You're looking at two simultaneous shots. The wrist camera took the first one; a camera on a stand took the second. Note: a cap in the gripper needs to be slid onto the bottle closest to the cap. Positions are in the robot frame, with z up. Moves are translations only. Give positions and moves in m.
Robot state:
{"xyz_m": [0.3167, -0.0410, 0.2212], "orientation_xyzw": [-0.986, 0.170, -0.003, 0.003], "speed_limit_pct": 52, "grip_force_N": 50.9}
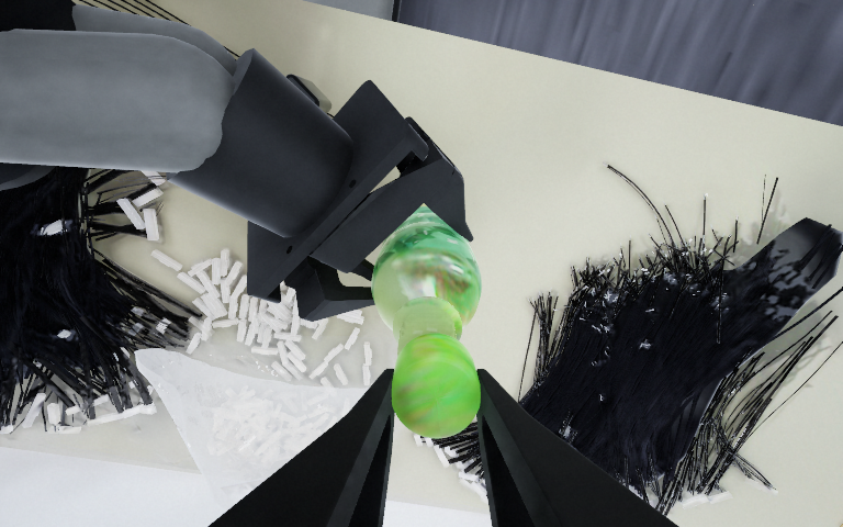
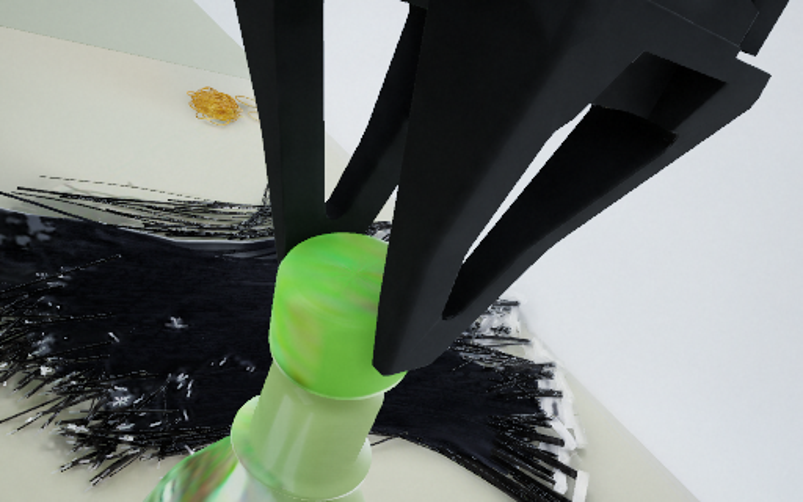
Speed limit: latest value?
52%
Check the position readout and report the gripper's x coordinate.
0.3167
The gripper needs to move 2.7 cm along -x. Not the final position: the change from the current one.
[-0.0270, 0.0000, 0.0000]
